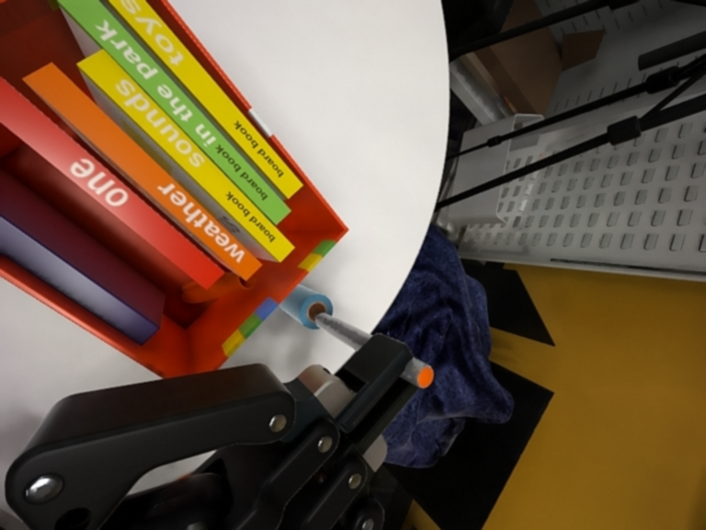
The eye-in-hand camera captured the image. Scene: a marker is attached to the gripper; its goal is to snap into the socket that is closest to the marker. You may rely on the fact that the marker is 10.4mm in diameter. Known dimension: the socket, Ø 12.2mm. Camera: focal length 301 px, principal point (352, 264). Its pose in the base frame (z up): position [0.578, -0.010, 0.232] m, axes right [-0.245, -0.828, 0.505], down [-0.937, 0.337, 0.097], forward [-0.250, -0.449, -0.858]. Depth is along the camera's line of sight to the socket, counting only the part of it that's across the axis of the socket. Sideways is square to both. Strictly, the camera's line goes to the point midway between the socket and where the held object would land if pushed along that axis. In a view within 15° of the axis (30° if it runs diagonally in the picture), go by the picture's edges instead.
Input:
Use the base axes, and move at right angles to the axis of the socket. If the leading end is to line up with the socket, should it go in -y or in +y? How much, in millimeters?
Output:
-y, 3.7 mm
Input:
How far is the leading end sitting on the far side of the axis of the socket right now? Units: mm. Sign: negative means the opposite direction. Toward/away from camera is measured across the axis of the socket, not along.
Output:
-2.4
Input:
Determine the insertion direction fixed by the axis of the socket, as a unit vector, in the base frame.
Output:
[0.00, 0.00, -1.00]
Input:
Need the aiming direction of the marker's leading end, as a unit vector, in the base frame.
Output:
[-0.02, 0.01, -1.00]
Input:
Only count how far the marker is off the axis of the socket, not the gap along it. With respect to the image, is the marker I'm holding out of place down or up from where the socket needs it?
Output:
down
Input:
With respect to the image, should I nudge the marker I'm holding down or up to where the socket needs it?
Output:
up
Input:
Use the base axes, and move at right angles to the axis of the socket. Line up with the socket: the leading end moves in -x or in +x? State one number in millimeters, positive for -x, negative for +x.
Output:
0.2
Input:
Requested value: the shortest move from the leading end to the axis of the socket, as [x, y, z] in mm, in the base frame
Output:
[-0.2, -3.7, 0.0]
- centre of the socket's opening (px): (317, 312)
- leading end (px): (315, 316)
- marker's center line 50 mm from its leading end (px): (355, 338)
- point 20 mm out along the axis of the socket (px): (330, 319)
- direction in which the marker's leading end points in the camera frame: [-0.51, -0.08, 0.86]
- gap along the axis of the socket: 5.6 mm
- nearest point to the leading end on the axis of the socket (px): (320, 314)
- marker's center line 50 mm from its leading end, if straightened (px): (354, 340)
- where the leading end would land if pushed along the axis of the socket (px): (312, 314)
